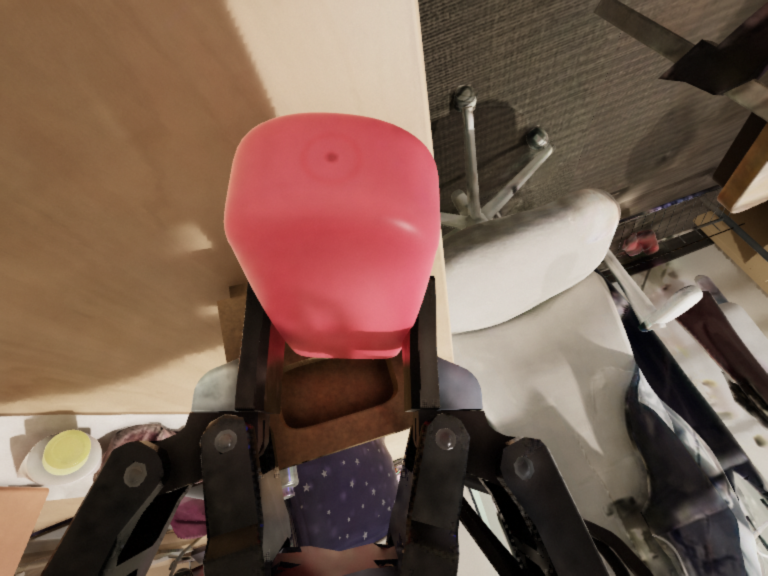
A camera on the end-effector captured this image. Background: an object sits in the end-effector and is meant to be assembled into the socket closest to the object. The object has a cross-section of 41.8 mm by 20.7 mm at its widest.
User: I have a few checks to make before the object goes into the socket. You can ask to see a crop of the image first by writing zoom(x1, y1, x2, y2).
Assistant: zoom(120, 90, 530, 500)
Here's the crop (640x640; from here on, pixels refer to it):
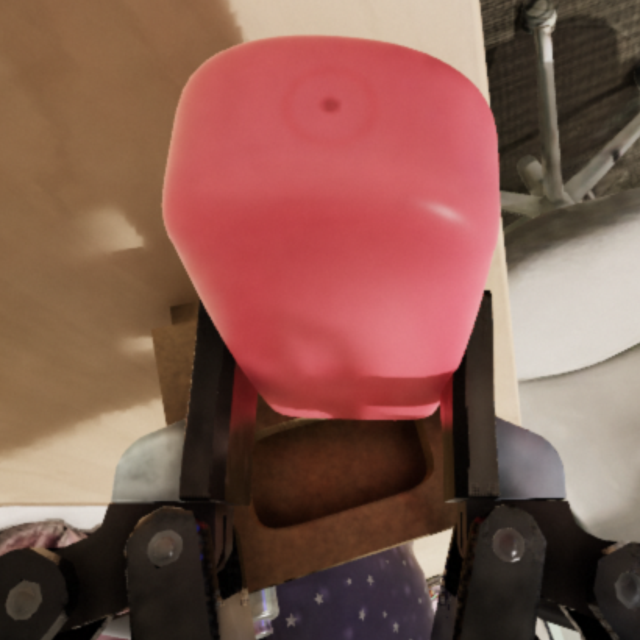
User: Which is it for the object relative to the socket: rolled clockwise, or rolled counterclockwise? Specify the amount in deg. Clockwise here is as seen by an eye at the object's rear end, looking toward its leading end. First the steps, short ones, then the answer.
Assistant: Across its leading end, its midline runs from (270, 375) to (438, 380)
Matched to the socket, that would run from (271, 400) to (434, 356)
So it's rolled about 17° clockwise
Answer: 17 degrees clockwise
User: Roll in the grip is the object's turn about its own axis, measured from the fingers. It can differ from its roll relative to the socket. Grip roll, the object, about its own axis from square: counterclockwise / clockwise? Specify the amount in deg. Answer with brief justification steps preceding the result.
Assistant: Across its leading end, its midline runs from (270, 375) to (438, 380)
Square in the fingers, that would run from (269, 376) to (438, 378)
So it's rolled about 1° clockwise
Answer: 1 degree clockwise
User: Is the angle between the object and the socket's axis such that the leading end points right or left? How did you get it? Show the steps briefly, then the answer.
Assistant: Leading end at (354, 377)
50 mm back along its center line: (349, 313)
If it were straight, that would be at (366, 308)
The difference has a component of 16.2 px left
At about 5.91 px/mm, that's 16.2 / 5.91 = 2.7 mm
Its rear end leans asin(2.7 / 50) = 3° that way, so its leading end points right
Answer: Right
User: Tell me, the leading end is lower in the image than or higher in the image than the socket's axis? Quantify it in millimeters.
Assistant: 19.5 mm higher
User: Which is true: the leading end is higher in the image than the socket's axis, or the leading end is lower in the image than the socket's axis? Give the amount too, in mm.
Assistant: 19.5 mm higher
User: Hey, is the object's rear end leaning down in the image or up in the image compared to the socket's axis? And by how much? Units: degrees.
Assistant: 1 degree down
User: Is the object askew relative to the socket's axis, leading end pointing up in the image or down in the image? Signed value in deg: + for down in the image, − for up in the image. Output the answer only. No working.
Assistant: -1
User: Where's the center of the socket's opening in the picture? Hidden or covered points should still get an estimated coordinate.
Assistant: (338, 458)
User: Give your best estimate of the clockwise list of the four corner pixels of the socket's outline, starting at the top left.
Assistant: (234, 435), (413, 387), (440, 481), (254, 538)
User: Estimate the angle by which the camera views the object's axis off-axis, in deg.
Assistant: 12
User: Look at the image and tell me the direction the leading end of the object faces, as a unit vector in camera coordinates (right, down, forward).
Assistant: [-0.07, 0.33, 0.94]
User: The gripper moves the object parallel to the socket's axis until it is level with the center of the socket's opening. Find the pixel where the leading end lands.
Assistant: (354, 380)
